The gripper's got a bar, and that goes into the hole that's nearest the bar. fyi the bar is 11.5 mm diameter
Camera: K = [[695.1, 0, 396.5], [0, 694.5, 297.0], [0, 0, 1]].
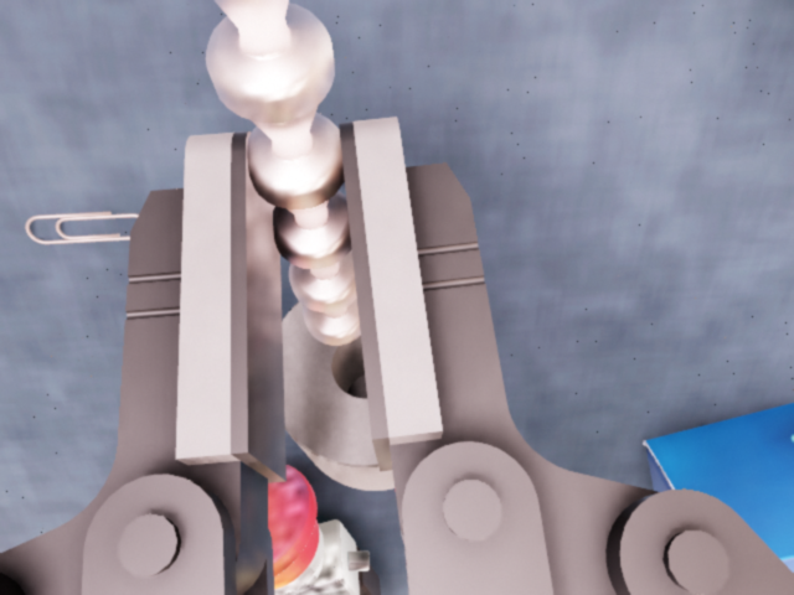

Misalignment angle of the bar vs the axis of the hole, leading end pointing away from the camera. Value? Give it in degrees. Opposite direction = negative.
0
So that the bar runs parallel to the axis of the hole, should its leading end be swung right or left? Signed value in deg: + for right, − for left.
1
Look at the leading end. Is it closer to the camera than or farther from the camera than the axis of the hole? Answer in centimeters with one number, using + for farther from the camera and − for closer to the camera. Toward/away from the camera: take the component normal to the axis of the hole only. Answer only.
0.3
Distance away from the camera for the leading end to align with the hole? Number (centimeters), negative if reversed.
-0.3
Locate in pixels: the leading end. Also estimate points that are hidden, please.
[337, 316]
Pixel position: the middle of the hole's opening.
[365, 364]
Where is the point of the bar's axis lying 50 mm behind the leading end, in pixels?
[295, 157]
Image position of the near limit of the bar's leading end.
[345, 345]
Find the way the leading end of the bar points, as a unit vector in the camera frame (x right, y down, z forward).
[0.02, 0.39, 0.92]
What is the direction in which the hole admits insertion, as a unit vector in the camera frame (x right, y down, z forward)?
[0.03, 0.38, 0.93]
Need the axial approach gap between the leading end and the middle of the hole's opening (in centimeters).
2.4 cm
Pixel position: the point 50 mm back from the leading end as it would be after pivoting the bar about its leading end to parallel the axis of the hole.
[290, 159]
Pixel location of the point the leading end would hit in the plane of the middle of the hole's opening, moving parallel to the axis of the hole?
[349, 357]
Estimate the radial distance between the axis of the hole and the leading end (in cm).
0.4 cm
